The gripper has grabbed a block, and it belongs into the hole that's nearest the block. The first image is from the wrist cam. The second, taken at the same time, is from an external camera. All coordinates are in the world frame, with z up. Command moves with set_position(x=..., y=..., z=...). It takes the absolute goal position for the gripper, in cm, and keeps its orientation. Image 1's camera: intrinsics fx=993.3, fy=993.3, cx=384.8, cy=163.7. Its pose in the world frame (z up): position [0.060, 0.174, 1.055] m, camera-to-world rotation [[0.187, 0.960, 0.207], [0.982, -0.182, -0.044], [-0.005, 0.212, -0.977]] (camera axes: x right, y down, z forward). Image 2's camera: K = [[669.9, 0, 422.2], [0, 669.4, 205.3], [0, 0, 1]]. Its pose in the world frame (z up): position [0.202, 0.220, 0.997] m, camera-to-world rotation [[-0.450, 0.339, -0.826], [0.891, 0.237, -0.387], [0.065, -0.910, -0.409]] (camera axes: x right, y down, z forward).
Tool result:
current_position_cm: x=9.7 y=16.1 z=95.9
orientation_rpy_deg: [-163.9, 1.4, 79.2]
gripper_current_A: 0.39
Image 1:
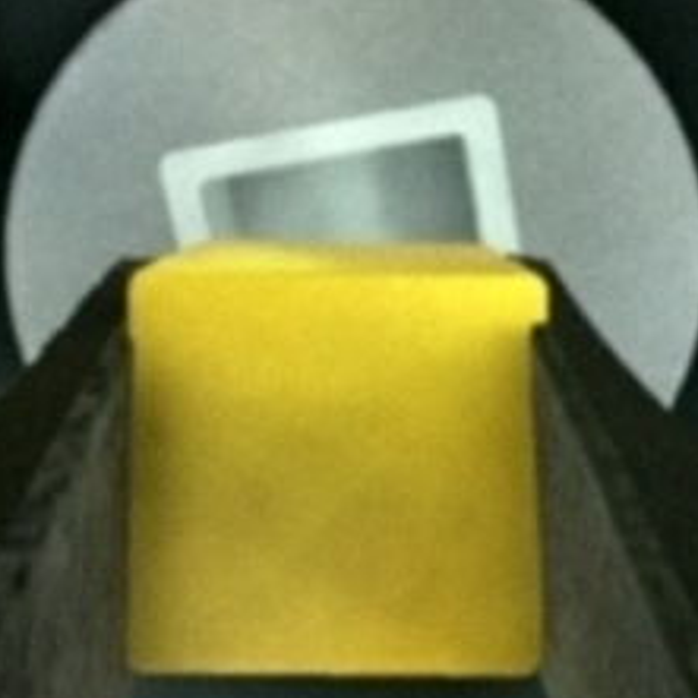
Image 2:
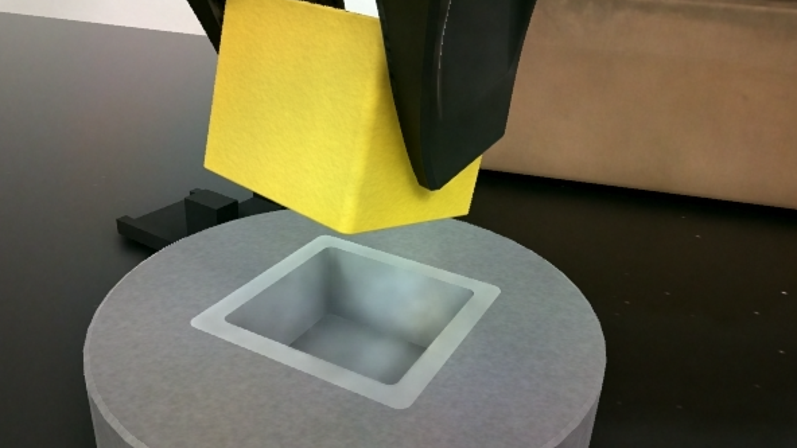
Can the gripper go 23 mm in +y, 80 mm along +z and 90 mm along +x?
set_position(x=18.7, y=18.4, z=103.9)
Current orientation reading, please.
[-163.9, 1.4, 79.2]
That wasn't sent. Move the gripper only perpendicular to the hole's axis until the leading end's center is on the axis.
set_position(x=9.3, y=16.2, z=95.9)
